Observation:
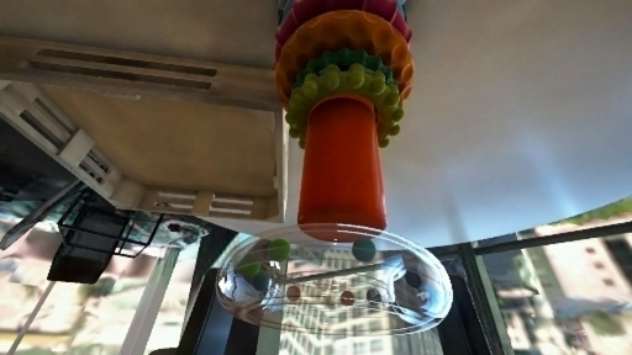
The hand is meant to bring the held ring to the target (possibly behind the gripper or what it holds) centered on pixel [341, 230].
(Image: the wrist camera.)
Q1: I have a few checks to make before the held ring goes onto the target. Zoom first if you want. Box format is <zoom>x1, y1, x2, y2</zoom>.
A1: <zoom>190, 45, 500, 355</zoom>
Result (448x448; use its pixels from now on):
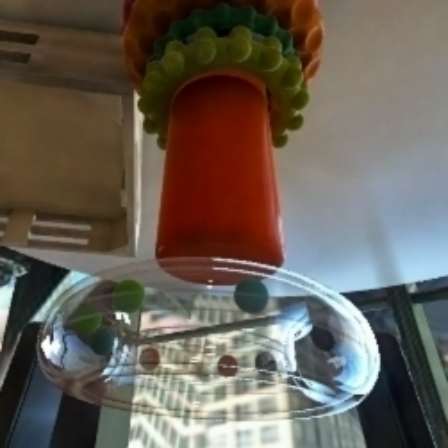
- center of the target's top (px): [219, 267]
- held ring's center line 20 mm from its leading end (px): [201, 395]
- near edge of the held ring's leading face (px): [200, 250]
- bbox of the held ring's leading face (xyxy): [71, 251, 342, 351]
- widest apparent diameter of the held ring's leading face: 272 px
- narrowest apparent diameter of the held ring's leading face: 100 px
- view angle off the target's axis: 68 deg
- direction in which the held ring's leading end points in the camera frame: [0.06, -0.78, 0.62]
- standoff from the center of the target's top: 14.5 mm
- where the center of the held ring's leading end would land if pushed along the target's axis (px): [204, 266]
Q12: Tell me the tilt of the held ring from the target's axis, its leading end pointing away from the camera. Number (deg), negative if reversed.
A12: 5
